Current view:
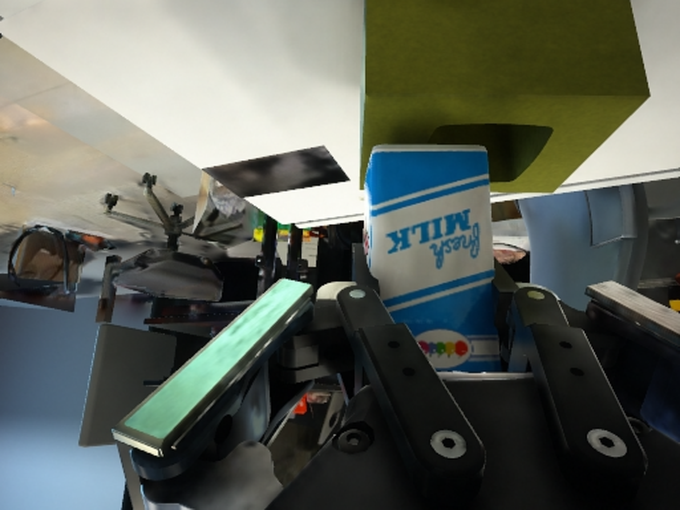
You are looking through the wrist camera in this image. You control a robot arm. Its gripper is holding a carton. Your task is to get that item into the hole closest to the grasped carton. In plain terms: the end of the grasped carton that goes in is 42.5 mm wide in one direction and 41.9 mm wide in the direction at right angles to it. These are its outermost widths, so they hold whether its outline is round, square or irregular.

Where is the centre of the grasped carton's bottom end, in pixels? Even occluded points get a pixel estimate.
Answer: x=419, y=165
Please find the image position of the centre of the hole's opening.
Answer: x=479, y=156
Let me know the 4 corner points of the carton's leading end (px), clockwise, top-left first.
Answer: x=372, y=142, x=488, y=142, x=456, y=183, x=364, y=182
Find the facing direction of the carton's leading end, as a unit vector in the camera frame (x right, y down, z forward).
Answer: [0.00, -0.98, 0.18]
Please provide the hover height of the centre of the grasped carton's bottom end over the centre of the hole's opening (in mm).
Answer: 4.6 mm
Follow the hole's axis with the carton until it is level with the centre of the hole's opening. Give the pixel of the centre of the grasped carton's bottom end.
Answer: x=418, y=154
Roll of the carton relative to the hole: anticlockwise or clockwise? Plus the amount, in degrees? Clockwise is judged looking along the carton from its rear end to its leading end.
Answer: Clockwise, 1.5°
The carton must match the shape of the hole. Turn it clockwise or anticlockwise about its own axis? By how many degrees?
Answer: Anticlockwise, 1.5°
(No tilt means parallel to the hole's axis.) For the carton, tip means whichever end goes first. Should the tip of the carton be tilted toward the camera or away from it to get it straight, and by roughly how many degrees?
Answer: Away from the camera, 7.1°
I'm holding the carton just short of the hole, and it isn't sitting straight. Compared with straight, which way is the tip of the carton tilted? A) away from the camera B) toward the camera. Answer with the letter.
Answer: B
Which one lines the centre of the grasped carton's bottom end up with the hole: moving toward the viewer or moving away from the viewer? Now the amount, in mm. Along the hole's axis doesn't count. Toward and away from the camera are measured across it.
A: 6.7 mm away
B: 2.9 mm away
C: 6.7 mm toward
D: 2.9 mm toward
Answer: A
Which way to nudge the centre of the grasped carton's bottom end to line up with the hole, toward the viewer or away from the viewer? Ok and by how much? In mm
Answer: Away, 6.7 mm
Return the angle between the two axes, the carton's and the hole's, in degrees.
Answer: 7.2°
